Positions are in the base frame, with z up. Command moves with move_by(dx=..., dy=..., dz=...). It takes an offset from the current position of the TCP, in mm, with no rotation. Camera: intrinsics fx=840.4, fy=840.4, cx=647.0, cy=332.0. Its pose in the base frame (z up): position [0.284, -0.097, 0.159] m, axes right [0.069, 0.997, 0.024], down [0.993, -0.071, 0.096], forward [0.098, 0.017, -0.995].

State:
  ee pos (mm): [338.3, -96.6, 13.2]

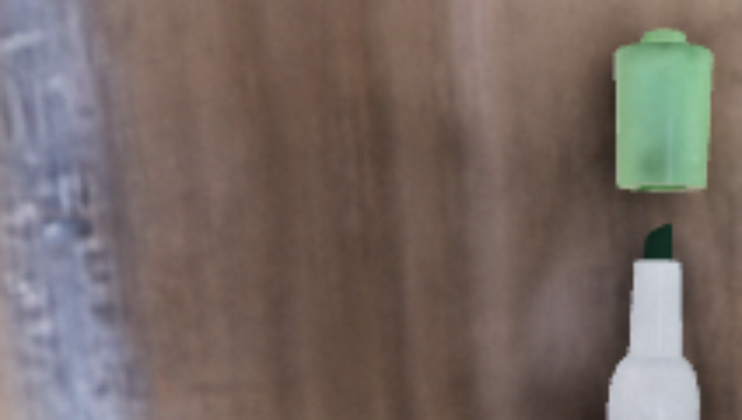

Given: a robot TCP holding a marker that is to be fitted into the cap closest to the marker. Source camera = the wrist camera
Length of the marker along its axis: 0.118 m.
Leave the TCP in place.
move_by(dx=0.0, dy=0.0, dz=0.0)
